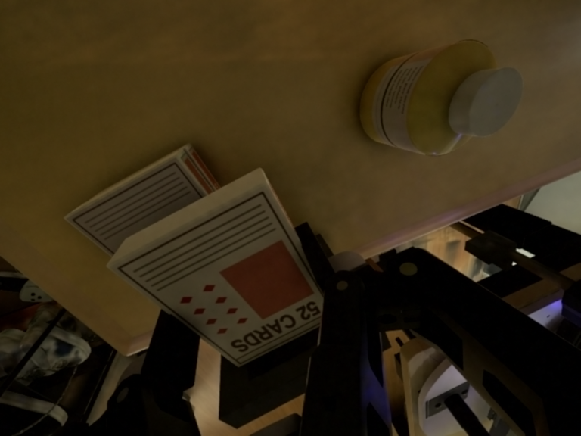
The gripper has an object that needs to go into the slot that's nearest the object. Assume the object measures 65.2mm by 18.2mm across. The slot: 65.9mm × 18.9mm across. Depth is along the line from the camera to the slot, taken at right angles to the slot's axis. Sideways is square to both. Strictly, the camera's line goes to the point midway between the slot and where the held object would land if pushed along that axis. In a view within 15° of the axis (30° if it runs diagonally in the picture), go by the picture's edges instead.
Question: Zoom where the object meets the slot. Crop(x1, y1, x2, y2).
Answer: crop(60, 116, 380, 436)
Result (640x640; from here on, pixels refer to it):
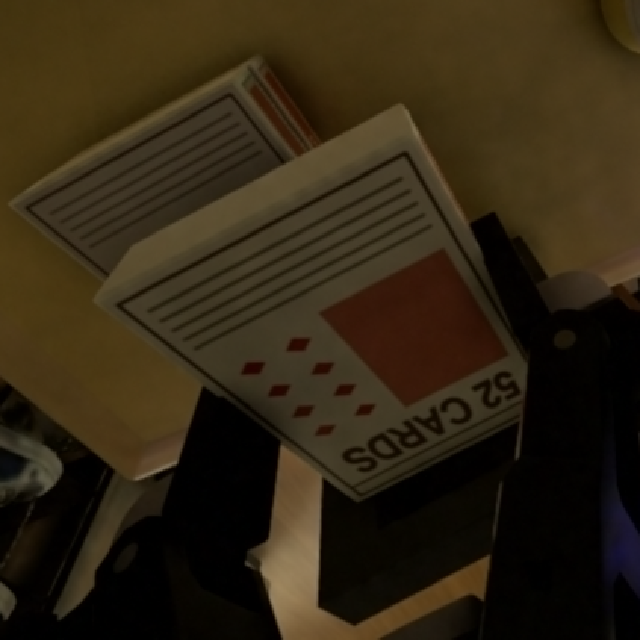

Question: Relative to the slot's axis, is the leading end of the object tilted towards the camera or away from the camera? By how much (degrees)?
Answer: 1 degree away

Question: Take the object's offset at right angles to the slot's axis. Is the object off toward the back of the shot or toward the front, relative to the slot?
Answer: Toward the back

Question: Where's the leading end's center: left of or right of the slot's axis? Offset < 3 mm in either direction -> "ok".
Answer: ok

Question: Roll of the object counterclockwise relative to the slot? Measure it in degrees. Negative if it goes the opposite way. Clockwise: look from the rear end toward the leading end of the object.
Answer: -1

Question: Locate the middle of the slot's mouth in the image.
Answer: x=472, y=444

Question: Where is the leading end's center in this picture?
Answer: x=452, y=423

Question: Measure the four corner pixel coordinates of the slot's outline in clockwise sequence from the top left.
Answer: x=373, y=466, x=557, y=367, x=586, y=419, x=377, y=530

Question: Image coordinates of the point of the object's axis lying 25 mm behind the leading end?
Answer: x=413, y=377

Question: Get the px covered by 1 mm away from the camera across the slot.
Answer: 3.0

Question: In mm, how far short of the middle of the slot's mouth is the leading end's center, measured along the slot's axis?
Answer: 6.1 mm

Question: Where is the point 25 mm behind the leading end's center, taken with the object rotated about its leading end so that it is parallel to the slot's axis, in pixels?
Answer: x=412, y=377

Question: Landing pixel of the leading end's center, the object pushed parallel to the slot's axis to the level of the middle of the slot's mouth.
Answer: x=461, y=434
